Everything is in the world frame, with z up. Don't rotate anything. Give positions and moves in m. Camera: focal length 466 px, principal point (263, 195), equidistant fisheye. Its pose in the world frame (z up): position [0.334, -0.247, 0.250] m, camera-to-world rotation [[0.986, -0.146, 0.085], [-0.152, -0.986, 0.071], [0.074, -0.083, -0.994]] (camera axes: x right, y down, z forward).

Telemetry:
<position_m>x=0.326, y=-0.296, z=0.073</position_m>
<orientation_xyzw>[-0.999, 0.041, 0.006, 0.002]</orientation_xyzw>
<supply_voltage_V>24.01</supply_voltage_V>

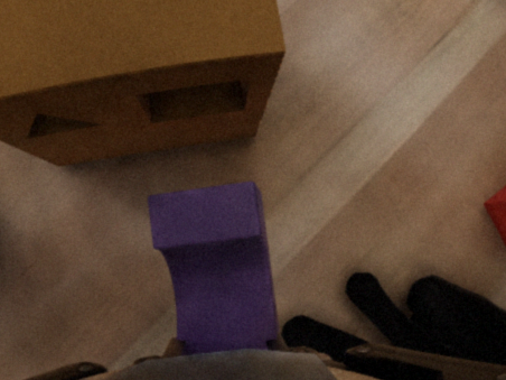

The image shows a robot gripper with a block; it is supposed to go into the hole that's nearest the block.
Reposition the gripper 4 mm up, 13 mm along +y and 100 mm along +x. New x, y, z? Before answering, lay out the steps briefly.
Now at x=0.326, y=-0.296, z=0.073
Move by x=0.100, y=0.013, z=0.004
x: 0.326 + 0.100 = 0.426
y: -0.296 + 0.013 = -0.283
z: 0.073 + 0.004 = 0.077
Answer: x=0.426, y=-0.283, z=0.077
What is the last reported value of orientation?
[-0.999, 0.041, 0.006, 0.002]
